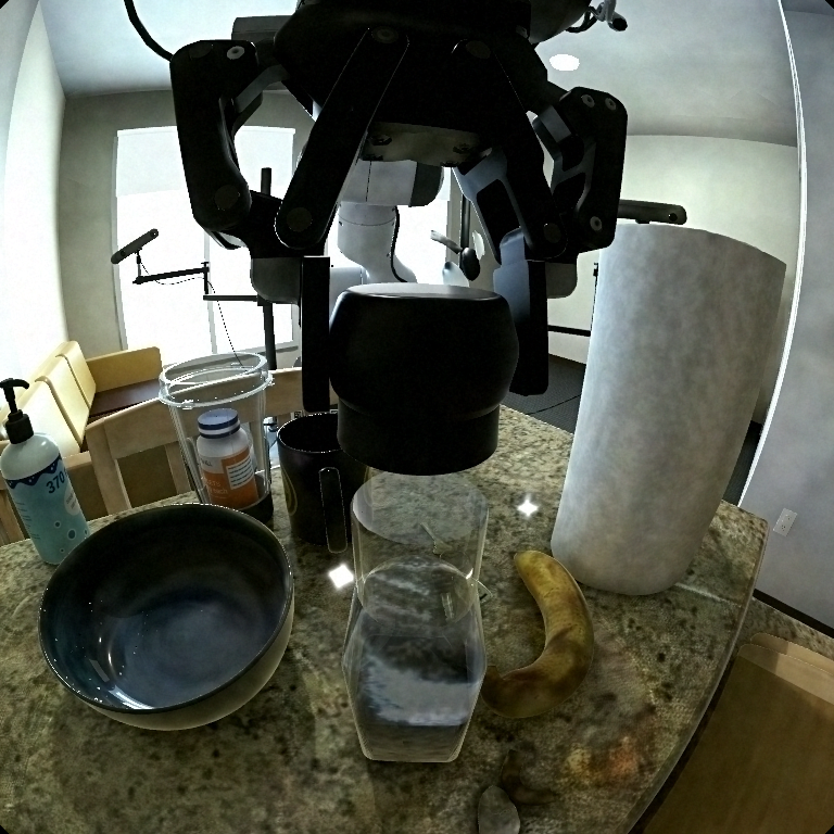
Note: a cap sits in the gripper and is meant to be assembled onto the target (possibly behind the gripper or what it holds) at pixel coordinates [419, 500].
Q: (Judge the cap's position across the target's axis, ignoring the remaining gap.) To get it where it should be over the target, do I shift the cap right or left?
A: right
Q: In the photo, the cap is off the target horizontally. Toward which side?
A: The left side
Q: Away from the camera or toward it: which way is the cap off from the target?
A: away
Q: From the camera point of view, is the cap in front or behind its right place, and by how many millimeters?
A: Behind, 2.8 mm
